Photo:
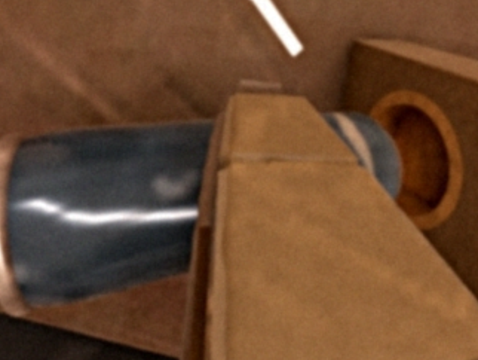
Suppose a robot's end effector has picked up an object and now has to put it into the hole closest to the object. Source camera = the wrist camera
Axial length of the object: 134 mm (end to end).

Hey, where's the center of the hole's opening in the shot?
(402, 159)
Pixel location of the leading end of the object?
(370, 165)
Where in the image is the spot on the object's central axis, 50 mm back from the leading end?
(277, 179)
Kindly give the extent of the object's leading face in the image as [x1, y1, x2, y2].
[343, 121, 404, 209]
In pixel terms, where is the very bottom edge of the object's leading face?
(378, 209)
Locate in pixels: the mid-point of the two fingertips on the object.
(234, 167)
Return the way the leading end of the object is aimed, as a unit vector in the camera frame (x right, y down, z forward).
[0.89, -0.08, 0.45]
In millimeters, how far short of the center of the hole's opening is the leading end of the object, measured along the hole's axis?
13.9 mm
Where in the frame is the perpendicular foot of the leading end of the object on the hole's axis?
(379, 163)
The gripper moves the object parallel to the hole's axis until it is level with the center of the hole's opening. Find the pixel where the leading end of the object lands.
(393, 161)
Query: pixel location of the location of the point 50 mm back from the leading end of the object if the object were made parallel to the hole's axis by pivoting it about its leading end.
(273, 180)
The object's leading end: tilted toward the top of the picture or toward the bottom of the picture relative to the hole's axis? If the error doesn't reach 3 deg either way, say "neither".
neither
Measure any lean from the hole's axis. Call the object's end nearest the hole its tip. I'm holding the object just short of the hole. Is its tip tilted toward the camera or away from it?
Away from the camera.
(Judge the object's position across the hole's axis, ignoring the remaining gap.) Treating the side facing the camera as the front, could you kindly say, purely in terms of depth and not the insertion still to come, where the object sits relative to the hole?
Behind it
